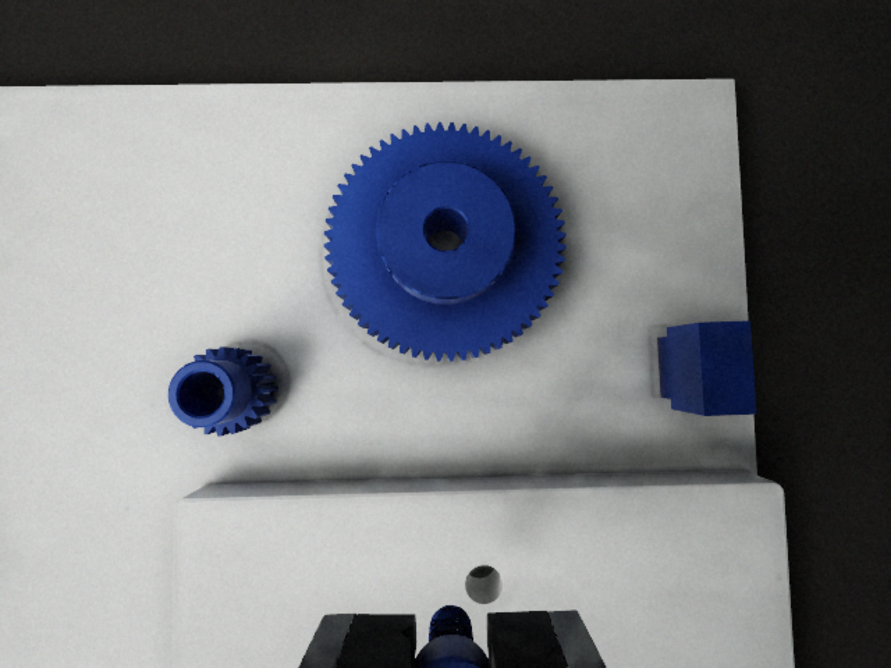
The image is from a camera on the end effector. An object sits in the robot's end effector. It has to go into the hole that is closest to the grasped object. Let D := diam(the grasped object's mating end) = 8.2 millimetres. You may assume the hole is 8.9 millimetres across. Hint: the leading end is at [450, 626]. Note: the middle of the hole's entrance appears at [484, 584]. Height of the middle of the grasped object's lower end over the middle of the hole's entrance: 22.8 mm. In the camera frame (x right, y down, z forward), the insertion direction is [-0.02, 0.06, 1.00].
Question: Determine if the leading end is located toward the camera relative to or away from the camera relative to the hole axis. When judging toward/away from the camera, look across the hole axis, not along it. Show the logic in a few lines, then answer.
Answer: Leading end at [450, 626], hole at [484, 584]
Gap along the axis ≈ 22.8 mm
Pushed straight in, it lands at [447, 576]
Its miss has a component of 13.5 px toward the camera
Scale that way ≈ 4.21 px/mm
Offset = 13.5 / 4.21 = 3.2 mm
Answer: toward
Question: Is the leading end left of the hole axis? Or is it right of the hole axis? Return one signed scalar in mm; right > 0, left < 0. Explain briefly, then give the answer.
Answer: Leading end at [450, 626], hole at [484, 584]
Gap along the axis ≈ 22.8 mm
Pushed straight in, it lands at [447, 576]
Its miss has a component of 35.1 px left
Scale that way ≈ 4.11 px/mm
Offset = 35.1 / 4.11 = 8.5 mm
Answer: -8.5
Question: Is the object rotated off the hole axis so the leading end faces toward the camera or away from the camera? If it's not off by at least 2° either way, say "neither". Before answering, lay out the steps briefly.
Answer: If it were straight, the object would be seen about 27° from end-on
It's seen about 20° from end-on
Its back end leans 27 - 20 = 7° toward the camera, so its leading end points away from the camera
Answer: away
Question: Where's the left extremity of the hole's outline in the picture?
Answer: [465, 587]
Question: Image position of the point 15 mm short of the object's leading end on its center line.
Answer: [451, 662]
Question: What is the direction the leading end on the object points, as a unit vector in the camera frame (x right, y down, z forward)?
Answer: [0.00, 0.19, 0.98]
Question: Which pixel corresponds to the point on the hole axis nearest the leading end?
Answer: [495, 636]
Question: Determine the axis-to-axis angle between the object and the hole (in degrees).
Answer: 7°
